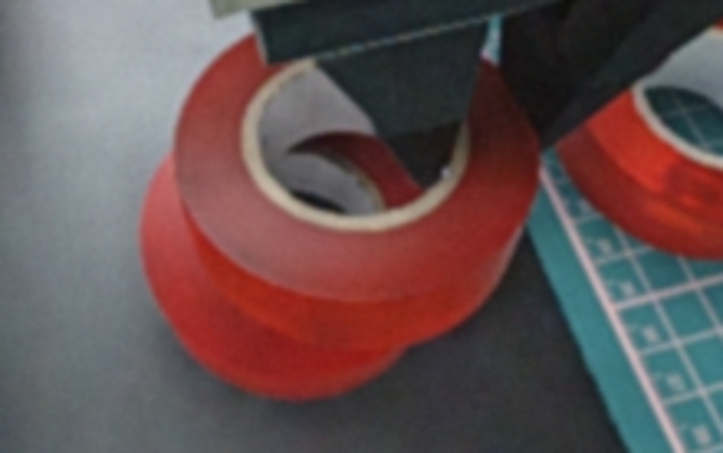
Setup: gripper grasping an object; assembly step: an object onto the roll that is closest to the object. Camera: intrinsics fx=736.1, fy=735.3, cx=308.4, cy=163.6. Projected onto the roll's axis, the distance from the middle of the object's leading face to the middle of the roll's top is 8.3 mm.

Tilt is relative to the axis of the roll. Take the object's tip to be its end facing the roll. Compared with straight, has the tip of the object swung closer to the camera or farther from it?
closer

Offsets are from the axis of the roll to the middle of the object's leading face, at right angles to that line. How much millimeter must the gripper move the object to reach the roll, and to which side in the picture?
10.2 mm to the left

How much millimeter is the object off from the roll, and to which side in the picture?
10.2 mm to the right
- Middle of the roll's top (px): (295, 220)
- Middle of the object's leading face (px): (351, 197)
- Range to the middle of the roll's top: 14.2 cm
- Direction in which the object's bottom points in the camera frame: [0.00, 0.60, 0.80]
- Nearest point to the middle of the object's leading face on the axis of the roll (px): (295, 201)
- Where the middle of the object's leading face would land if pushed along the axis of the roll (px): (348, 217)
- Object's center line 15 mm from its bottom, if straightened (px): (357, 156)
